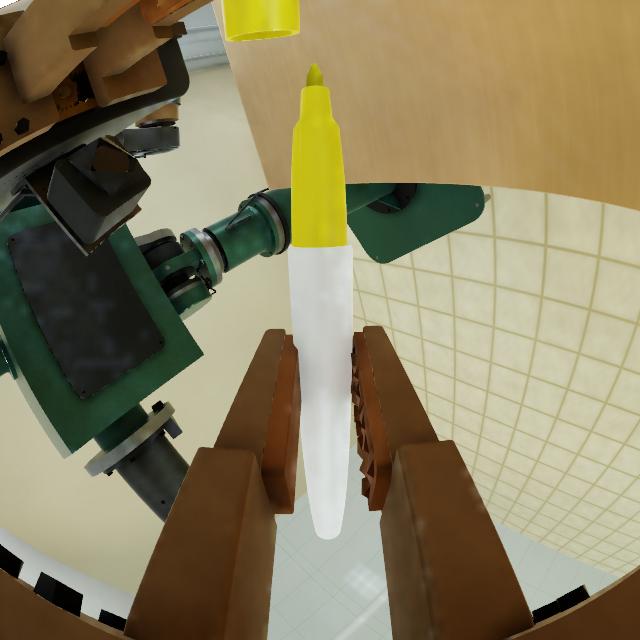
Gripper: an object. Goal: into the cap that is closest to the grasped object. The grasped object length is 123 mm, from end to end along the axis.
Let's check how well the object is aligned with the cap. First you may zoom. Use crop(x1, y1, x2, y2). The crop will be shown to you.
crop(170, 10, 420, 260)
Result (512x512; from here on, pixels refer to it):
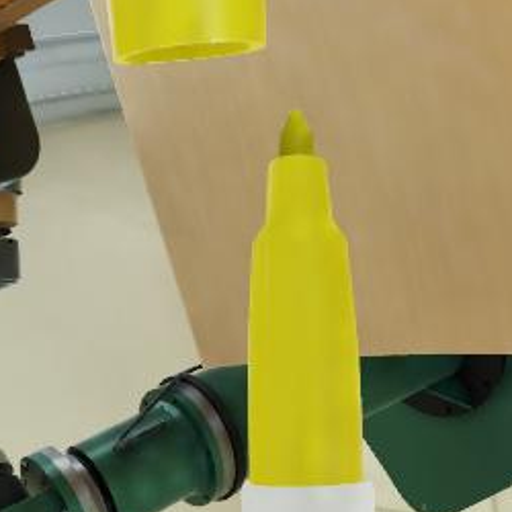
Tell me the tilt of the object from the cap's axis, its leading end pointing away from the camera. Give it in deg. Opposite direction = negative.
+26
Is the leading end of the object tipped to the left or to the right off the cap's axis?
Right
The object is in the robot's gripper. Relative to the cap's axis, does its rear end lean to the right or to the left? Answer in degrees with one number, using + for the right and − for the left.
-2
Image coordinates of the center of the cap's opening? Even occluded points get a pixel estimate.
(189, 51)
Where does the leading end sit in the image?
(295, 111)
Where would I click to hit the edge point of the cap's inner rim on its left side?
(123, 61)
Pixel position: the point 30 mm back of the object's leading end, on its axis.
(305, 415)
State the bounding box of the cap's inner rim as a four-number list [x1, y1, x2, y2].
[123, 41, 256, 62]
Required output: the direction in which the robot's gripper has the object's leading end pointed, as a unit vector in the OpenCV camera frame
[-0.03, -0.94, -0.33]
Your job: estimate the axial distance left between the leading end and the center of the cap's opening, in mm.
7 mm
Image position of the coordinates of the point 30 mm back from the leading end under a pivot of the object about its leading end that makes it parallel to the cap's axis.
(306, 388)
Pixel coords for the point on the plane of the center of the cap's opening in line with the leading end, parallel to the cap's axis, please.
(292, 47)
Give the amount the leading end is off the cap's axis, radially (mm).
9 mm
